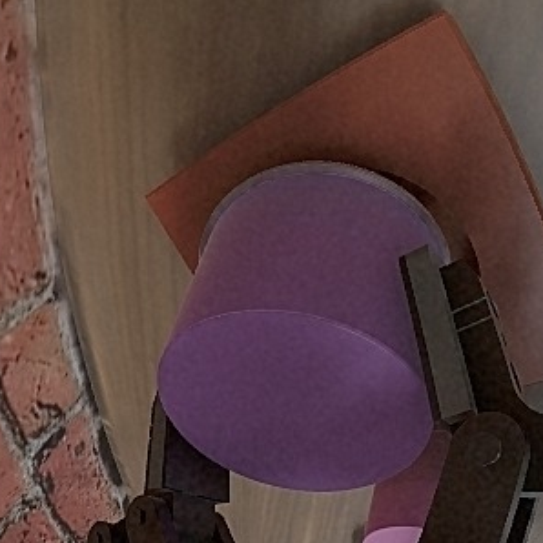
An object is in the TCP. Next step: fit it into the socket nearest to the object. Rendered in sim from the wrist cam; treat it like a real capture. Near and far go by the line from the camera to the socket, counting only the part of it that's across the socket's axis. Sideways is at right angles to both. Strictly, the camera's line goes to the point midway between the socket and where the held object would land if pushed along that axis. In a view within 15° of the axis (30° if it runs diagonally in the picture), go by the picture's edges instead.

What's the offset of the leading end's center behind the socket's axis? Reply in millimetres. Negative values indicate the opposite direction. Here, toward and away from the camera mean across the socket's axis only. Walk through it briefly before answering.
Leading end at (323, 281), socket at (359, 285)
Gap along the axis ≈ 13.3 mm
Pushed straight in, it lands at (337, 261)
Its miss has a component of 8.6 px toward the viewer
Scale that way ≈ 2.62 px/mm
Offset = 8.6 / 2.62 = 3.3 mm
Final answer: -3.3
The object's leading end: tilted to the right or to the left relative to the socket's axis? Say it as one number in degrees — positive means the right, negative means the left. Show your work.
Leading end at (323, 281)
50 mm back along its center line: (291, 412)
If it were straight, that would be at (245, 391)
The difference has a component of 50.4 px to the right
At about 4.67 px/mm, that's 50.4 / 4.67 = 10.8 mm
Its rear end leans asin(10.8 / 50) = 12° that way, so its leading end points to the left
Final answer: -12
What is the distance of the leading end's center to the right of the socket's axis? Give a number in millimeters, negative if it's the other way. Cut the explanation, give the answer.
-10.0
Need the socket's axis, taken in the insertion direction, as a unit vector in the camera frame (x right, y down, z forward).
[0.38, -0.43, 0.82]
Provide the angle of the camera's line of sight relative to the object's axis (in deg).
35
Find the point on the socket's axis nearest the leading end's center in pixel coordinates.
(347, 306)
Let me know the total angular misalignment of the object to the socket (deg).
13
